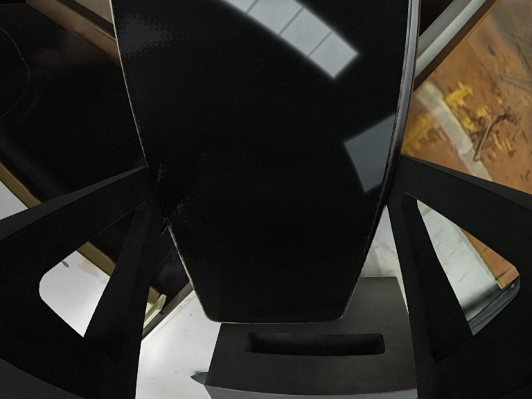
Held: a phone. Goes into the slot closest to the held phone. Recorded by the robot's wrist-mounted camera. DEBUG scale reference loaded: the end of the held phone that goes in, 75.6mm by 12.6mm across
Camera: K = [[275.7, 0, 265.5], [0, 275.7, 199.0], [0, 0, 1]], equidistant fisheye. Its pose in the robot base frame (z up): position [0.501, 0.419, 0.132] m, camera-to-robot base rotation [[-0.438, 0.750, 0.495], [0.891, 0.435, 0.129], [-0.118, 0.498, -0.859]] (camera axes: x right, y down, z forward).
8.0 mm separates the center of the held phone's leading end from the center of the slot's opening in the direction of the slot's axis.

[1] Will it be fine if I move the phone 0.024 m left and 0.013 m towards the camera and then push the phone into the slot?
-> No. That move goes the wrong way. Swing the phone's tail end 9° away from the camera, pivoting on its leading end. Turn it 5° clockwise, as seen from its tail end. Move the phone 0.024 m right and 0.013 m towards the camera. Then slide it straight in.
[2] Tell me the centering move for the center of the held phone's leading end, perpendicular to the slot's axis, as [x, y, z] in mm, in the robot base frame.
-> [-11.0, 20.5, 13.5]
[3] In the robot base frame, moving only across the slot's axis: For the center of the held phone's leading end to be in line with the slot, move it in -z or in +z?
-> +z
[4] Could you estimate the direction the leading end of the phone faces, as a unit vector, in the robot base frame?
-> [0.88, 0.45, -0.16]
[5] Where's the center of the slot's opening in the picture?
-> [316, 344]
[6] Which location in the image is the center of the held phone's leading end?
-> [276, 315]
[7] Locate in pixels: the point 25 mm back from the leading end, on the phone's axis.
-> [275, 292]
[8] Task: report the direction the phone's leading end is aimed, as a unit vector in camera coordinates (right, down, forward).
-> [0.04, 0.78, 0.63]
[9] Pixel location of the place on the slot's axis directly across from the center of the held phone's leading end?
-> [317, 337]
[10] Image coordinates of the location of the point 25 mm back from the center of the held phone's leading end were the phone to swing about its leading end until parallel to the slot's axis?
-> [275, 286]
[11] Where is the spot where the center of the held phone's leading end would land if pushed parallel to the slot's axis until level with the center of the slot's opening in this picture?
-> [276, 323]
